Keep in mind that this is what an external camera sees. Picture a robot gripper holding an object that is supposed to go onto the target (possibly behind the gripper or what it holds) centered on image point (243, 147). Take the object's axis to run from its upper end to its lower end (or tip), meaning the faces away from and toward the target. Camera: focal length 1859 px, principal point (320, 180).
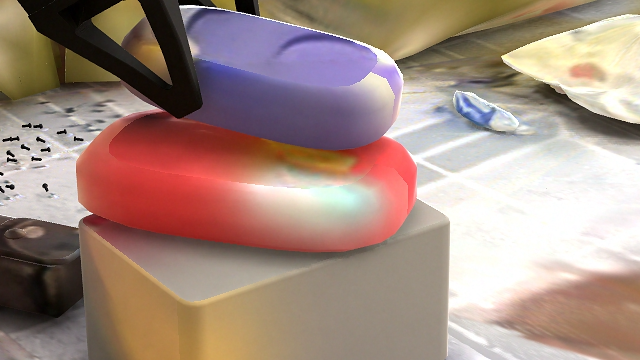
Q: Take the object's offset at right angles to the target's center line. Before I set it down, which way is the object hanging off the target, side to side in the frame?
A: Right

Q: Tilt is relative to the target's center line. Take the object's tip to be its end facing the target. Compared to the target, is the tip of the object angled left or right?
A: Left.

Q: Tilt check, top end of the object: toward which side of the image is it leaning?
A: Right

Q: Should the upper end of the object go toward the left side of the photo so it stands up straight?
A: Yes

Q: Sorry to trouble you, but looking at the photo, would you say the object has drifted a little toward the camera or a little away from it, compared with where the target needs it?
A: away

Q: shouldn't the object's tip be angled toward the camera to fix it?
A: yes
